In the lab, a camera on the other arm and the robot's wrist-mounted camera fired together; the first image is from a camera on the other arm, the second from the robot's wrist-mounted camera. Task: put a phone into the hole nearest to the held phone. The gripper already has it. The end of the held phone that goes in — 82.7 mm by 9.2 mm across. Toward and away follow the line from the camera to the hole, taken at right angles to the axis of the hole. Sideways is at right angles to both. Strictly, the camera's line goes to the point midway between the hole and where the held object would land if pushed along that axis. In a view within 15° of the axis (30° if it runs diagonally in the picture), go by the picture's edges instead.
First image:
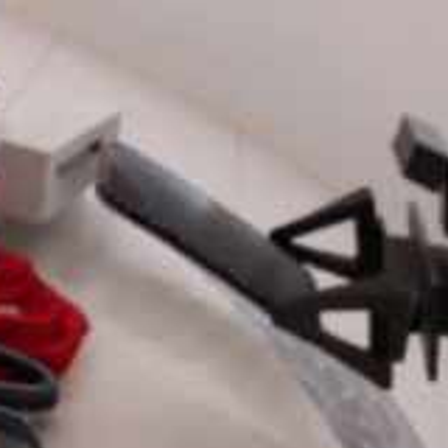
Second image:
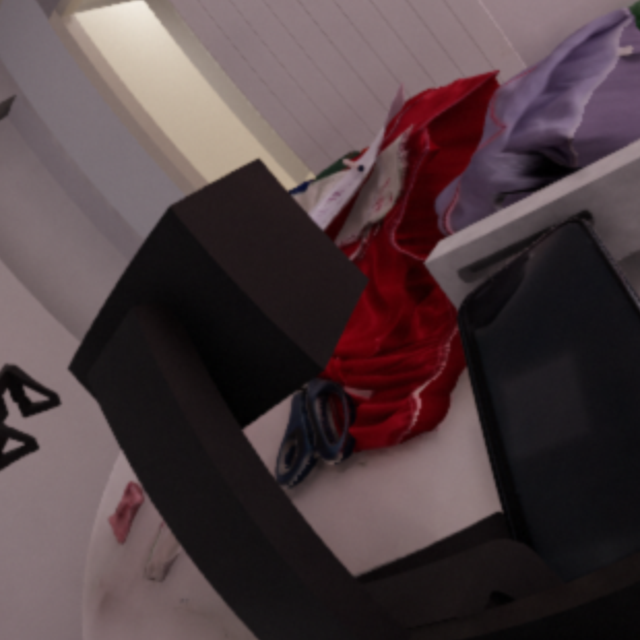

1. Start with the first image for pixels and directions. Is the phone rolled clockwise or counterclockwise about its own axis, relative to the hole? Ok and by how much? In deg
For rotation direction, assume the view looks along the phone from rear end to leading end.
Counterclockwise, 6°
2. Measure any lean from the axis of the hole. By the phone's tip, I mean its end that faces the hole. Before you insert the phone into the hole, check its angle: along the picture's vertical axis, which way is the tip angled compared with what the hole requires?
Up
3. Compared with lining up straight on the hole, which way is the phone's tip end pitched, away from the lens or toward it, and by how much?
Toward the lens, 22°
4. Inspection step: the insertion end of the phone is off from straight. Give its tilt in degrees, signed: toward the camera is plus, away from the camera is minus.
22°
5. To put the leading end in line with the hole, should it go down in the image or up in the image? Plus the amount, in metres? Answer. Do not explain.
Down, 0.0002 m
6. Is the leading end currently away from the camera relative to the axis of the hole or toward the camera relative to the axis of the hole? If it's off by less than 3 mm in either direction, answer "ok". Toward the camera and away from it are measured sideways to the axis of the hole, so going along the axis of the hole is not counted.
ok
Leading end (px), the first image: (100, 165)
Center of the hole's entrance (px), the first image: (79, 158)
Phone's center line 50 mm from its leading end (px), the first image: (173, 209)
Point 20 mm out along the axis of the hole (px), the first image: (111, 169)
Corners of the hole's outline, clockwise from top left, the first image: (56, 166), (101, 137), (99, 152), (54, 183)
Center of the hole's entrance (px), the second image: (522, 249)
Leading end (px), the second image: (517, 261)
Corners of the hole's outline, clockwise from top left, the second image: (455, 270), (587, 208), (597, 225), (465, 285)
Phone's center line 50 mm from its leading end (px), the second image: (545, 330)
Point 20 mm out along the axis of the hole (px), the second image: (515, 268)
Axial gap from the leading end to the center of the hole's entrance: 0.0132 m
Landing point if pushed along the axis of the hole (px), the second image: (521, 249)
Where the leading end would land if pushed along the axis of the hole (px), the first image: (79, 158)
